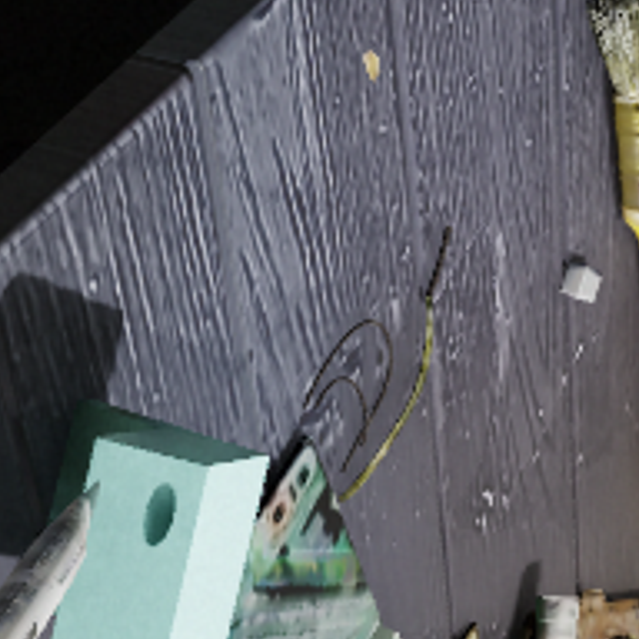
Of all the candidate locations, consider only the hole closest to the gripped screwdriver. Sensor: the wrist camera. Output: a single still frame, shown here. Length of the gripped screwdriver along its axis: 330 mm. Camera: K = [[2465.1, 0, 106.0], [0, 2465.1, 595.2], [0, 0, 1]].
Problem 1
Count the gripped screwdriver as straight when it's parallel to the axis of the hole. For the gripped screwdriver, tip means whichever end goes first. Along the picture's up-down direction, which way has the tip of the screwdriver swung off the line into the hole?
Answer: Upward

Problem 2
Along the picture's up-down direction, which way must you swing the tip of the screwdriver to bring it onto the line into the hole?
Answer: Downward

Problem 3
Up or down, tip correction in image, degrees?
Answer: Down 10°

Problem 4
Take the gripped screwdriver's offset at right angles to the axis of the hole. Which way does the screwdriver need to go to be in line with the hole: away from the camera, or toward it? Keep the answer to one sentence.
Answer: It needs to go toward the camera.

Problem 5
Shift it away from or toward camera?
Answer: Toward

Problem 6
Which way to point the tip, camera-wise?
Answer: Toward the camera.

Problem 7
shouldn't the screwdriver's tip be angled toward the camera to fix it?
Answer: yes

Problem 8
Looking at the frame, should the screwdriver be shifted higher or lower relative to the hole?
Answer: Lower

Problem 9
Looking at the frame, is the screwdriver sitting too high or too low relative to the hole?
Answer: Too high
